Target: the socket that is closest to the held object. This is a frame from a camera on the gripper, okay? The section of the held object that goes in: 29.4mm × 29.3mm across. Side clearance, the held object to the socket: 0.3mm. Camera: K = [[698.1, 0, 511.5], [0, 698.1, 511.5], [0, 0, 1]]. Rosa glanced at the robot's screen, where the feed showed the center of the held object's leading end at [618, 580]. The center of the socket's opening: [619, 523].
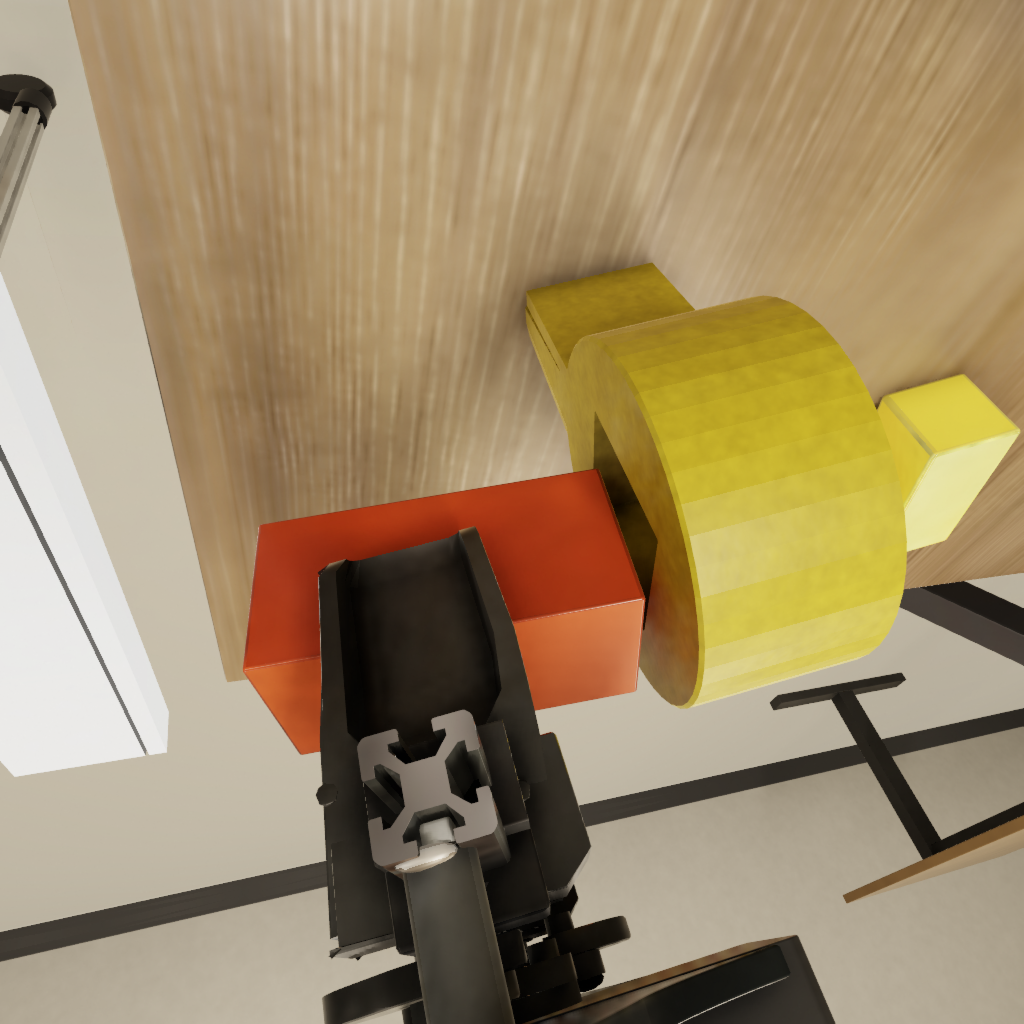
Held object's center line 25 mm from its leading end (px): [479, 605]
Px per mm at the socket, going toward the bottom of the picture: 5.5
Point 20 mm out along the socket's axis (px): [514, 551]
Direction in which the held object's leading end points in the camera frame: [0.98, -0.17, 0.05]
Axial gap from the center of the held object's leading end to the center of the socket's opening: 3.5 mm
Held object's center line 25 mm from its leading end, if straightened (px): [482, 617]
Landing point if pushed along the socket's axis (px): [636, 575]
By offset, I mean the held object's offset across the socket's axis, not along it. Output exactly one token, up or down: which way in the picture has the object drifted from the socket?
down
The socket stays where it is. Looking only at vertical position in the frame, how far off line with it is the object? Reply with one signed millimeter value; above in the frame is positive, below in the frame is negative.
-9.8 mm
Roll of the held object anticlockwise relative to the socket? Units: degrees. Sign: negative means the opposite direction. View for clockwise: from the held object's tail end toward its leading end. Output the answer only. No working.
5
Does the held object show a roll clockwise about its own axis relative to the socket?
No
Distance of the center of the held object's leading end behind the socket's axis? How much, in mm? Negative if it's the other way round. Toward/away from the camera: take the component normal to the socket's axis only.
-1.8
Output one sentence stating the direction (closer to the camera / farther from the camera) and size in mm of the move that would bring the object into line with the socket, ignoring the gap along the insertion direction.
Move it 1.8 mm farther from the camera.
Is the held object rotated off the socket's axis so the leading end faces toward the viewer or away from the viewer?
Toward
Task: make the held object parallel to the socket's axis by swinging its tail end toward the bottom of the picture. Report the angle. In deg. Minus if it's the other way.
5
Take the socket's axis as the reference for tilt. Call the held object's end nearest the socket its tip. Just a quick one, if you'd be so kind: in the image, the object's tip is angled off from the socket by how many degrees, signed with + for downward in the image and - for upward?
+5°
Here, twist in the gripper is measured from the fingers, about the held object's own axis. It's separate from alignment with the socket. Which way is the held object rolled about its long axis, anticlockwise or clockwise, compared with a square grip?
Anticlockwise
